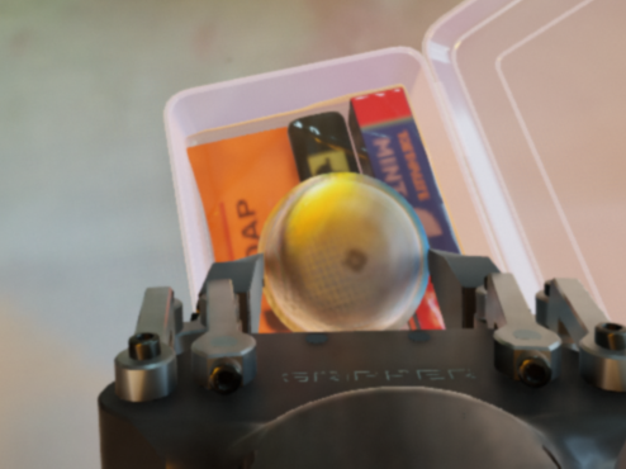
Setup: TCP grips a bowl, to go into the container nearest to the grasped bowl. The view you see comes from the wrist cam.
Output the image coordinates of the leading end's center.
(343, 258)
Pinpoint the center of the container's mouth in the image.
(342, 255)
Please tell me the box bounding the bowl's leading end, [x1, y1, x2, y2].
[256, 172, 430, 349]
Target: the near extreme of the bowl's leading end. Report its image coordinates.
(329, 348)
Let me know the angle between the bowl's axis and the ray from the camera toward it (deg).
3
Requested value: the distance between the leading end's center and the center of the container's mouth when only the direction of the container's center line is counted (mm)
11.0
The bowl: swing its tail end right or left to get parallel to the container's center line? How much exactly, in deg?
3° left
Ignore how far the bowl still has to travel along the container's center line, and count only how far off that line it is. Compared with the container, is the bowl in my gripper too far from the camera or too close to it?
It's too close to the camera.
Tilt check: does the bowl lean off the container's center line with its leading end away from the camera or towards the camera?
away
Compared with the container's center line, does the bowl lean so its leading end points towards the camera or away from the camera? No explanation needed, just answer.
away
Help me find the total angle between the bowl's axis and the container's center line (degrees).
17
